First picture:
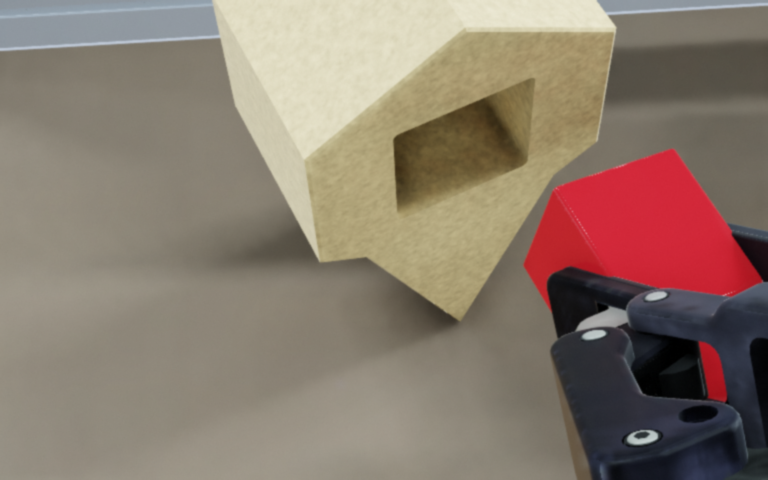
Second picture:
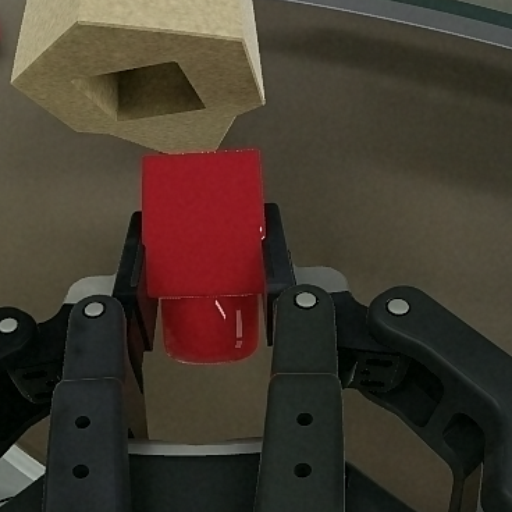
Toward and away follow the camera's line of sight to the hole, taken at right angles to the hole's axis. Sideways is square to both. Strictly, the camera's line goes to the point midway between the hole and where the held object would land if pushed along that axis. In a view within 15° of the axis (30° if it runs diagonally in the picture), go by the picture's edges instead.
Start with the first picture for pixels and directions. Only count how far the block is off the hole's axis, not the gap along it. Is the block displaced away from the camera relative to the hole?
Yes
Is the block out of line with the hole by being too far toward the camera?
No
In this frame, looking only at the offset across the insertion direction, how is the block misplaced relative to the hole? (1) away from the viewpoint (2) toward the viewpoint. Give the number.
1
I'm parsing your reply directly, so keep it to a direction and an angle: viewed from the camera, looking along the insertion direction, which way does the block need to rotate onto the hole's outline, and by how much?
counterclockwise 10°
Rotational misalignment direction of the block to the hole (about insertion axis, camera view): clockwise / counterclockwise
clockwise
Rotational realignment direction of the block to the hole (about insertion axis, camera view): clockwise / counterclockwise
counterclockwise
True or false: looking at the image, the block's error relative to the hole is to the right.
True
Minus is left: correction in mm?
-18.2 mm
